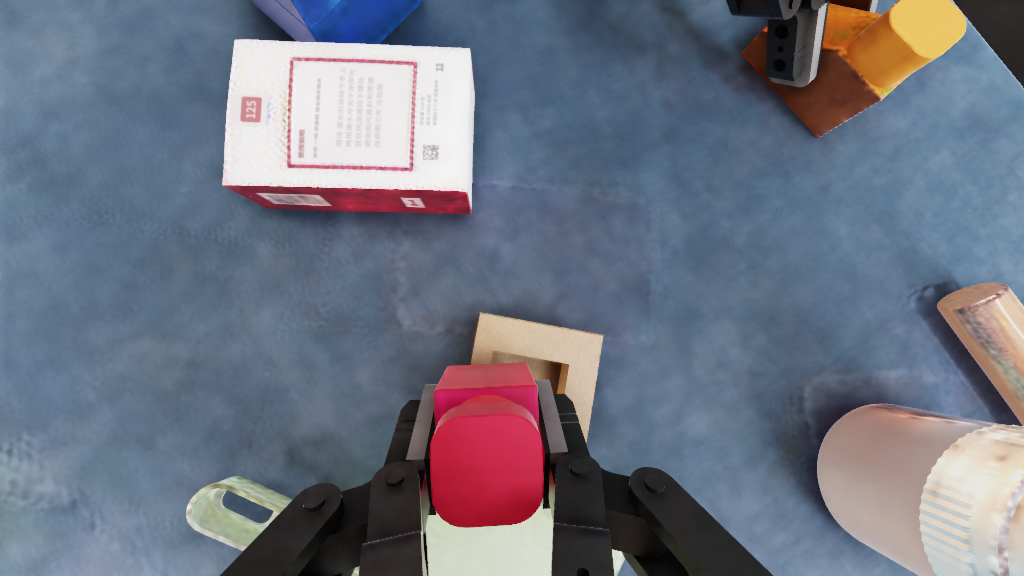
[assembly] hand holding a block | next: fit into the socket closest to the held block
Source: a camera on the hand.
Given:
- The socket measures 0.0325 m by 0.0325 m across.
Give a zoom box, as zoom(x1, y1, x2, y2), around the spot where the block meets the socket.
zoom(350, 260, 640, 550)
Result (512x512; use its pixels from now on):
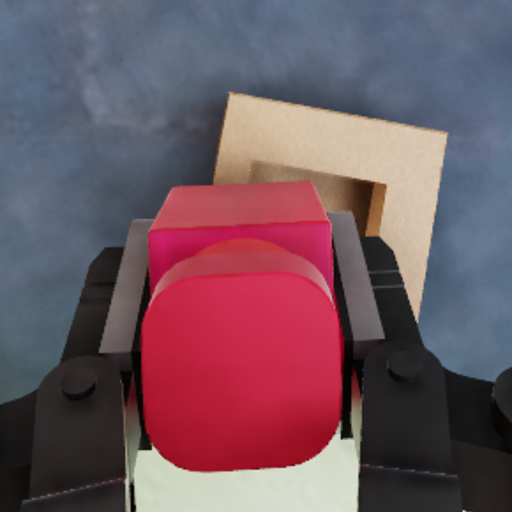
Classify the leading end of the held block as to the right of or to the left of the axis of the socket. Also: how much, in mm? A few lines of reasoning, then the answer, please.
Leading end at (245, 254), socket at (307, 241)
Gap along the axis ≈ 5.6 mm
Pushed straight in, it lands at (245, 249)
Its miss has a component of 61.7 px to the left
Scale that way ≈ 4.3 px/mm
Offset = 61.7 / 4.3 = 14.3 mm
Answer: Left, 14.3 mm
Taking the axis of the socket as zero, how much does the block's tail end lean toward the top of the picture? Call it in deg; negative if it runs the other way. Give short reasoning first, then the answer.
Leading end at (245, 254)
50 mm back along its center line: (242, 347)
If it were straight, that would be at (238, 310)
The difference has a component of 37.0 px toward the bottom of the picture
At about 6.63 px/mm, that's 37.0 / 6.63 = 5.6 mm
Its tail end leans asin(5.6 / 50) = 6° that way, so its leading end points toward the top of the picture
Answer: -6
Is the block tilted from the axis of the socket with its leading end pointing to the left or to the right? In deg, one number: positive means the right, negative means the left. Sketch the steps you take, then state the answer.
Leading end at (245, 254)
50 mm back along its center line: (242, 347)
If it were straight, that would be at (238, 310)
The difference has a component of 3.7 px to the right
At about 6.42 px/mm, that's 3.7 / 6.42 = 0.6 mm
Its tail end leans asin(0.6 / 50) = 1° that way, so its leading end points to the left
Answer: -1
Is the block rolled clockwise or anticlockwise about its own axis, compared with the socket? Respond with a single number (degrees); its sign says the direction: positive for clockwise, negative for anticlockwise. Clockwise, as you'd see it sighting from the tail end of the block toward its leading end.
-13
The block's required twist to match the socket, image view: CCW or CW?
CW
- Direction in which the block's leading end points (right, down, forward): [-0.05, -0.01, 1.00]
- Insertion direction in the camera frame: [-0.04, 0.10, 0.99]
